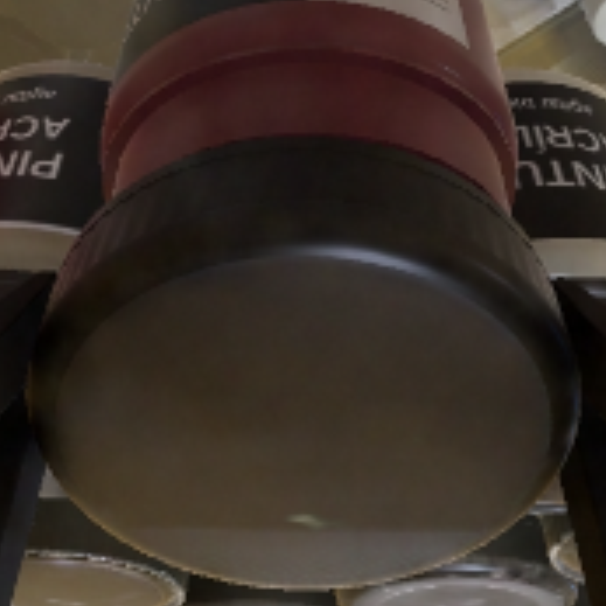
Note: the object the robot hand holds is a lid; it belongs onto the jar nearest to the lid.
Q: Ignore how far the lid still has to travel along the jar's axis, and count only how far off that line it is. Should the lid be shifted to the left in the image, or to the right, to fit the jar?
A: It should be shifted to the right.

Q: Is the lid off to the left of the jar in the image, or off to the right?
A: It's off to the left.

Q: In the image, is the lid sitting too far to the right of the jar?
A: No

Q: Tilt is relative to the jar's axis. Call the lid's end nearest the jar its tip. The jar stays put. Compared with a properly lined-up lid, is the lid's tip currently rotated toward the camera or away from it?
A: The tip is rotated 14° away from the camera.

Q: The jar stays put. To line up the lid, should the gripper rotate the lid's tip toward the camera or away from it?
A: Rotate the tip 14° toward the camera.
